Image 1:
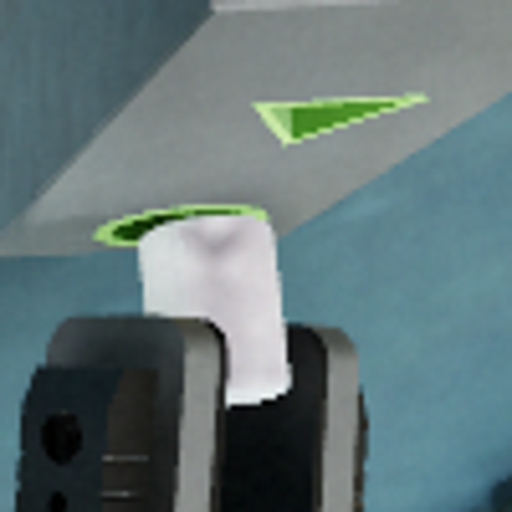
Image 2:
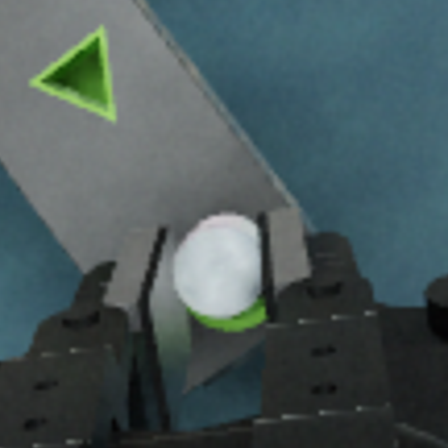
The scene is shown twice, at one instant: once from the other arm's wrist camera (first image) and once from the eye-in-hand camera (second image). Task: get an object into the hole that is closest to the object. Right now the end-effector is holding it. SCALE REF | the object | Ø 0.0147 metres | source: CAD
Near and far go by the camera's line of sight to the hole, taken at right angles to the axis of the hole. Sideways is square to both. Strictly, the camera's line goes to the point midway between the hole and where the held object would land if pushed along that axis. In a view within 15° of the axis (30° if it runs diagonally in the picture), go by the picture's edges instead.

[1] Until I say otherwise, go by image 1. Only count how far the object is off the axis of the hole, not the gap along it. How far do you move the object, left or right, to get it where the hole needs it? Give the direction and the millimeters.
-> 3 mm left
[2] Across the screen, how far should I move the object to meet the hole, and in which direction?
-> 3 mm to the left
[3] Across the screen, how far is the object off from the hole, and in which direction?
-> 3 mm to the right
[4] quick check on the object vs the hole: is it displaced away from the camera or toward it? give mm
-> toward the camera, 3 mm
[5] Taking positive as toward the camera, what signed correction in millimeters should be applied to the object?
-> -3 mm
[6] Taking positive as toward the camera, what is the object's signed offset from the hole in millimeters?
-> +3 mm
